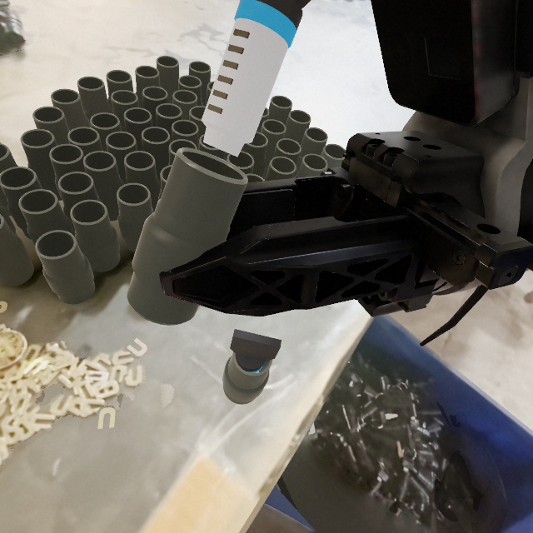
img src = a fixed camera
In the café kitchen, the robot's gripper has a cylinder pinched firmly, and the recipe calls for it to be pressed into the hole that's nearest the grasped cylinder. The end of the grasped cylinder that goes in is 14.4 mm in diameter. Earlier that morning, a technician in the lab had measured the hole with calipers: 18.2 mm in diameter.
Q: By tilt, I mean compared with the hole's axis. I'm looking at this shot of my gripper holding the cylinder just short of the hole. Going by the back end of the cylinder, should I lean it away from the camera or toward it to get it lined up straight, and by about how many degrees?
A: Toward the camera, 9°
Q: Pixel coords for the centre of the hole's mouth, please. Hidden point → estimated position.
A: (214, 163)
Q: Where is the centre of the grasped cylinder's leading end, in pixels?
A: (220, 149)
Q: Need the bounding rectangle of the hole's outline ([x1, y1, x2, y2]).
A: [182, 149, 244, 178]
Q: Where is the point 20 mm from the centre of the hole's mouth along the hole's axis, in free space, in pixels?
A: (241, 90)
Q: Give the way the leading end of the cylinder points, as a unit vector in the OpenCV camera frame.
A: [-0.38, 0.89, 0.25]
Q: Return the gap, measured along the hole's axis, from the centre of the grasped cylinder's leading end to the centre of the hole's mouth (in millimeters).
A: 4.2 mm
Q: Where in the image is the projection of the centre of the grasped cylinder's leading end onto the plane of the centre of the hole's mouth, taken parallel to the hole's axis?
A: (215, 164)
